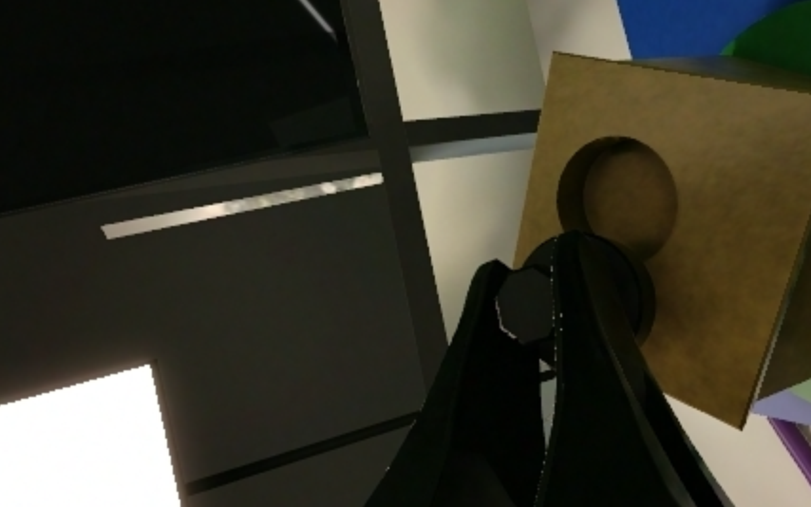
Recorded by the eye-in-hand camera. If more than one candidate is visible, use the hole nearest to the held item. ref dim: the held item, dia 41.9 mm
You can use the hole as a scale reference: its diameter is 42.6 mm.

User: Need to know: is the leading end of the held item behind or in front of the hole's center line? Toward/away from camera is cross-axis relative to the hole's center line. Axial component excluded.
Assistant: behind
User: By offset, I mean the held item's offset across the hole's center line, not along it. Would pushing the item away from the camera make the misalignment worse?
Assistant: Yes
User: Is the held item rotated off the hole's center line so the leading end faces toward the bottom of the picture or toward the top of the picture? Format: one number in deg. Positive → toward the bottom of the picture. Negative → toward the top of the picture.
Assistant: 10
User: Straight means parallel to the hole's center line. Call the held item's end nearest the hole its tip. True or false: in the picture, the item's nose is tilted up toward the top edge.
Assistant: False
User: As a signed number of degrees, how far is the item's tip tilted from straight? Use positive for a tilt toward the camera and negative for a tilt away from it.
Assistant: -9°
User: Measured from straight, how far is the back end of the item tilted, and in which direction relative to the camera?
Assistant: 9°, toward the camera
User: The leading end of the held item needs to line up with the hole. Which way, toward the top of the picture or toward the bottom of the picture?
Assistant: up
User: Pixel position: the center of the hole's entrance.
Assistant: [613, 202]
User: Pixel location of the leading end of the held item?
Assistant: [592, 301]
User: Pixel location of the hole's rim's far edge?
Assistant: [560, 223]
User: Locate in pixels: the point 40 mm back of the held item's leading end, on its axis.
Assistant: [533, 304]
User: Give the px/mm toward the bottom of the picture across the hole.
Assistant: 3.1
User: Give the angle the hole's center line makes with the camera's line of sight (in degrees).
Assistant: 25 deg
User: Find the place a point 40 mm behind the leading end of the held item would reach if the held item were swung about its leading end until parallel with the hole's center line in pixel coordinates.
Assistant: [520, 338]
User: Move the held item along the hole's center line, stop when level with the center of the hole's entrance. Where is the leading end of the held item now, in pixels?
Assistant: [601, 296]
